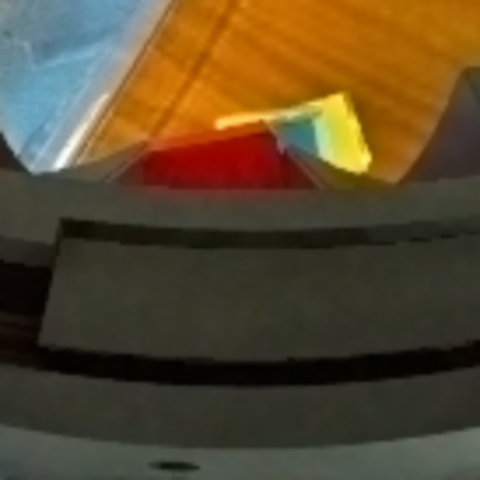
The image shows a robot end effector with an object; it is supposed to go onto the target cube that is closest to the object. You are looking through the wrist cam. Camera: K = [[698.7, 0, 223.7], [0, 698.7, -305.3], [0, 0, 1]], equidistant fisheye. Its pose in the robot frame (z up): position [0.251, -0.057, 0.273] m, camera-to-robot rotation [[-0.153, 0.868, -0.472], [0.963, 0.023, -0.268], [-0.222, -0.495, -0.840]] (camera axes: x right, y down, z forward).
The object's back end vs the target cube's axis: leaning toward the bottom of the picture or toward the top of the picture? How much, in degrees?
Can't tell exactly from this view: somewhere between 6° up and 25° down. A closer look or another angle would help.
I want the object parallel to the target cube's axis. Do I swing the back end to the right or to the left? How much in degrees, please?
Can't tell exactly from this view: probably between 31° left and 0°. I'd look again from closer, or from another side.
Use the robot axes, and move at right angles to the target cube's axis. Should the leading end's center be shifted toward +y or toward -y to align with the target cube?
+y
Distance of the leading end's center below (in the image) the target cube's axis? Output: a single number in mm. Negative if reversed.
-0.2
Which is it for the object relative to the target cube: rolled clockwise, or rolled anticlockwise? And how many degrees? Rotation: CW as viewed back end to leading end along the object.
2° anticlockwise
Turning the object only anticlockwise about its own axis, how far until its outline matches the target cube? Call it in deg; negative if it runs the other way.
-2
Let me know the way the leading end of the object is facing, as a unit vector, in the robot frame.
[0.02, -0.22, -0.97]
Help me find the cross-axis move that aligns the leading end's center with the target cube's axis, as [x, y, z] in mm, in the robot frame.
[-1.2, 9.0, 0.0]
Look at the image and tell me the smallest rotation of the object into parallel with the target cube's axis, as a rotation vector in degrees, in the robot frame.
[13, 1, 0]
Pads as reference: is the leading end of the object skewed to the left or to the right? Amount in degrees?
Hard to tell from this view: probably between 36° left and 16° right. A closer look or another angle would help.
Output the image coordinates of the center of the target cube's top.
(265,179)
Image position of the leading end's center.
(218,186)
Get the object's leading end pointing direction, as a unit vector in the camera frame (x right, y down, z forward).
[0.00, 0.49, 0.87]
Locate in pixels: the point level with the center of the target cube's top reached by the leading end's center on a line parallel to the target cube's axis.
(230,178)
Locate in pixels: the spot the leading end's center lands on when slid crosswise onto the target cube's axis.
(255,188)
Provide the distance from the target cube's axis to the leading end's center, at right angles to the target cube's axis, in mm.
9.0
